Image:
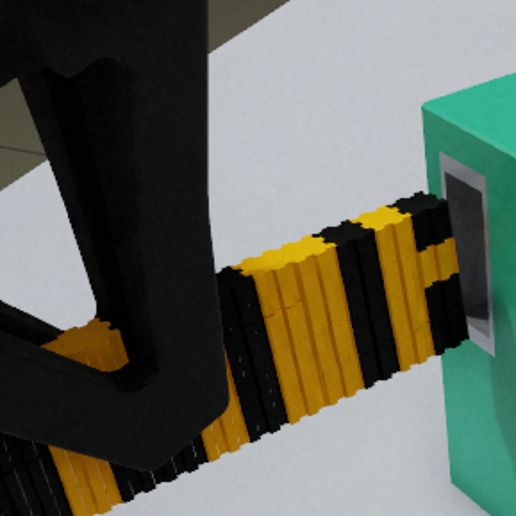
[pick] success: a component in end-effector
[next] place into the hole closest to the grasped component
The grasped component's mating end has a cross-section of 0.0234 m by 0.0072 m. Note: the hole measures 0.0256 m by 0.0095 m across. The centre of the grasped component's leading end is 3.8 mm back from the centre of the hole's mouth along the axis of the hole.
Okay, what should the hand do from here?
Turn the component 6.6° clockwise, as seen from its back end. Then push it straight in.

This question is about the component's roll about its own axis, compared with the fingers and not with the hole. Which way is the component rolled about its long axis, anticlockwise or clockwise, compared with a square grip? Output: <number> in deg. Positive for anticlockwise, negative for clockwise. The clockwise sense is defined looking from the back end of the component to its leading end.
7.4

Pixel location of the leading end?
(447, 265)

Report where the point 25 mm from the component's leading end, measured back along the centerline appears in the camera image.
(305, 326)

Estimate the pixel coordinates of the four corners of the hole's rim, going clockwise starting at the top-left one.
(444, 170), (482, 192), (489, 339), (454, 314)

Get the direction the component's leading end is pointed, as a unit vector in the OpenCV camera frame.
[0.76, -0.40, 0.51]

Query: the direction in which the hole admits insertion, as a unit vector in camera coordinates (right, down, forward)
[0.77, -0.38, 0.51]

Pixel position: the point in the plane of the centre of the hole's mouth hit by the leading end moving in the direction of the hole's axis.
(468, 257)

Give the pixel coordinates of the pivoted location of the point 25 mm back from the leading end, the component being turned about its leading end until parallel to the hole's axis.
(304, 324)
